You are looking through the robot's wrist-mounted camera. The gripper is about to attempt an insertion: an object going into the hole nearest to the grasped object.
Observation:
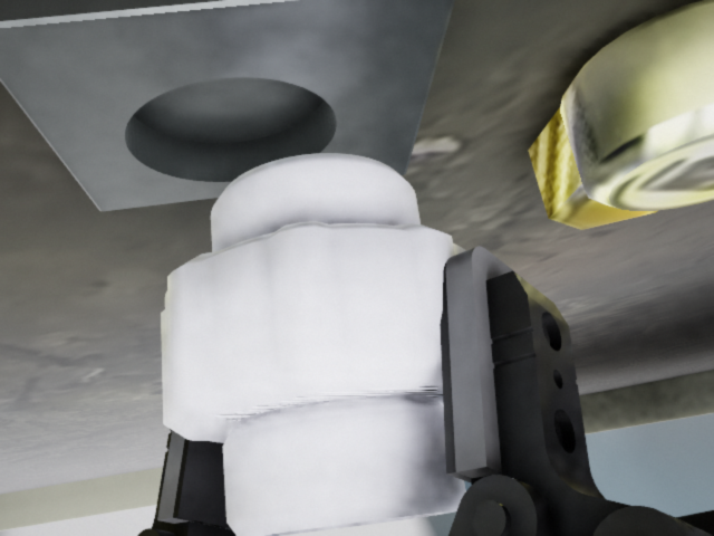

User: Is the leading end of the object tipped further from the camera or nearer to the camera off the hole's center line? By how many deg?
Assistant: Further, 4°
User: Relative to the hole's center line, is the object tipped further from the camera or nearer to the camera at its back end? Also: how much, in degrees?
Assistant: Nearer, 4°
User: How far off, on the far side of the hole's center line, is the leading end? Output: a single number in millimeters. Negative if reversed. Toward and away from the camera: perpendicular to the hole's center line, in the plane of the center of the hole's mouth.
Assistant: 0
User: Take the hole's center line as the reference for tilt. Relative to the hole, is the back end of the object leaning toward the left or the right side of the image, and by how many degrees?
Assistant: Toward the left side, 2 degrees
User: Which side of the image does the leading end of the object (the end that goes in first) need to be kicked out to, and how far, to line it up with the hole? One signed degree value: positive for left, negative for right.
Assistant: 2°
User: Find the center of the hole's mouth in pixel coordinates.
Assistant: (233, 136)
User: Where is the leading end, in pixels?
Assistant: (313, 201)
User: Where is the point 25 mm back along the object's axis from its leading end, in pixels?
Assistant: (325, 313)
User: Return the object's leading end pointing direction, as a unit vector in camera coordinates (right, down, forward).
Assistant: [-0.12, -0.93, 0.35]
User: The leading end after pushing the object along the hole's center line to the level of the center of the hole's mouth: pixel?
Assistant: (302, 129)
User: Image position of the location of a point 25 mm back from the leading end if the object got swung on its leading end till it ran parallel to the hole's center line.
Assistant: (330, 314)
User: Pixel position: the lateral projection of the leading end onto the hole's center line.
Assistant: (242, 208)
